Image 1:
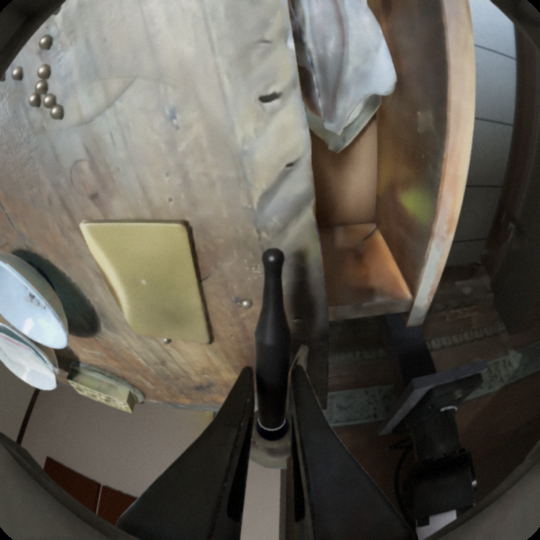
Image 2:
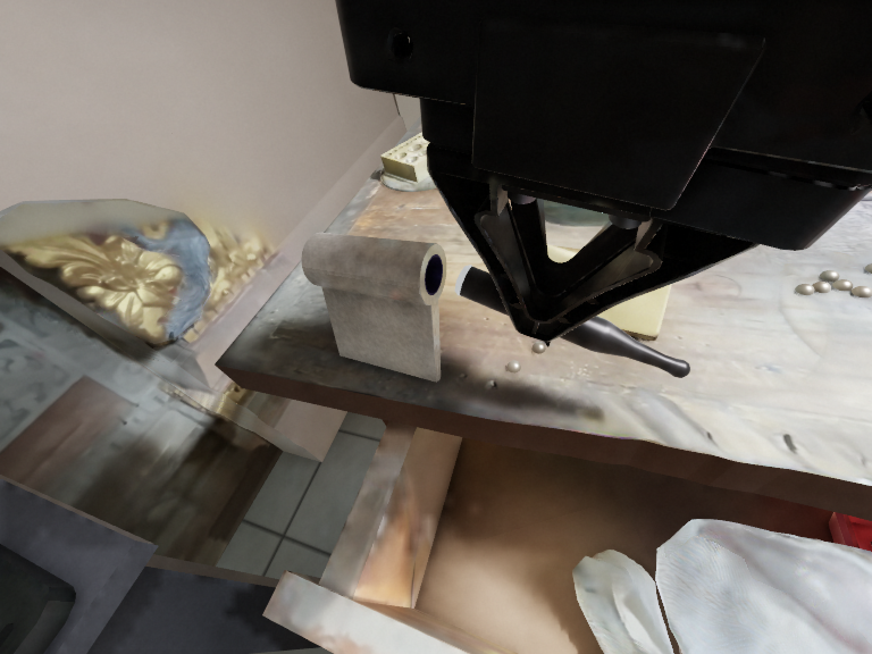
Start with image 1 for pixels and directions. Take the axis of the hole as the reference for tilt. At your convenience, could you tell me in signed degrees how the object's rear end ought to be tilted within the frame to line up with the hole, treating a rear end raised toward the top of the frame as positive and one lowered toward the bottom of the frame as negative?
-16°

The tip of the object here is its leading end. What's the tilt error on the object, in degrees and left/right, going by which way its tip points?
4° left

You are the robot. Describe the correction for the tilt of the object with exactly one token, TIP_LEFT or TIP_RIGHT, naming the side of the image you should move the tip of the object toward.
TIP_RIGHT

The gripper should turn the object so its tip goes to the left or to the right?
So the tip goes to the right.
